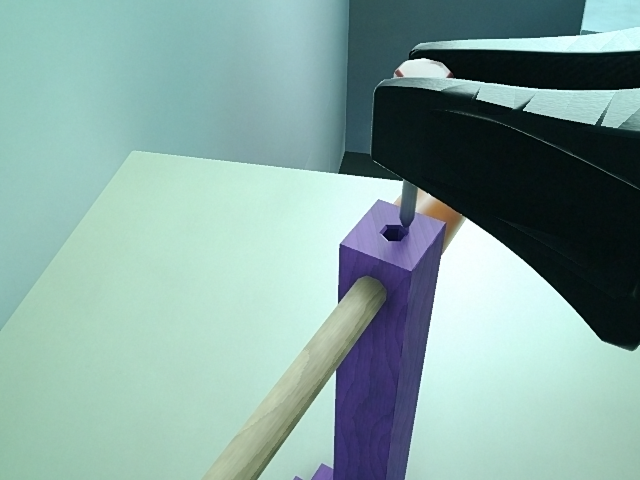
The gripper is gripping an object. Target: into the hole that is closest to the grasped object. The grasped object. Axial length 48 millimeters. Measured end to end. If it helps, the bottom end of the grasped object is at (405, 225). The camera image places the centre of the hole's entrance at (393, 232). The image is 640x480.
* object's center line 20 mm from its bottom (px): (412, 167)
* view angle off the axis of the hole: 50 degrees
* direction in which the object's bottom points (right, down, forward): [-0.01, 0.75, 0.66]
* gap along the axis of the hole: 0 mm
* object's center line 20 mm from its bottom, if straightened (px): (412, 167)
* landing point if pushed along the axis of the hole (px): (405, 227)
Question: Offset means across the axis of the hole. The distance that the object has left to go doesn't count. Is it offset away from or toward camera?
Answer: Away
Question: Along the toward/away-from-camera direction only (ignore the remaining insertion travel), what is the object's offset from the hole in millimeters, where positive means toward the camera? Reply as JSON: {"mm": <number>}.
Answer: {"mm": -3}
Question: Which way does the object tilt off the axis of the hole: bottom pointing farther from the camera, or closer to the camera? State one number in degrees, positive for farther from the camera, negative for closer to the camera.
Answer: 0
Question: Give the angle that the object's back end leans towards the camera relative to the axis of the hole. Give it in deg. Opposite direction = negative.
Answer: 0
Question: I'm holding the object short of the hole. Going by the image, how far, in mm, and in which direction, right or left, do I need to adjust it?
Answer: 3 mm, left
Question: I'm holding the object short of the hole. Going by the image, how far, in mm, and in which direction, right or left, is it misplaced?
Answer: 3 mm, right
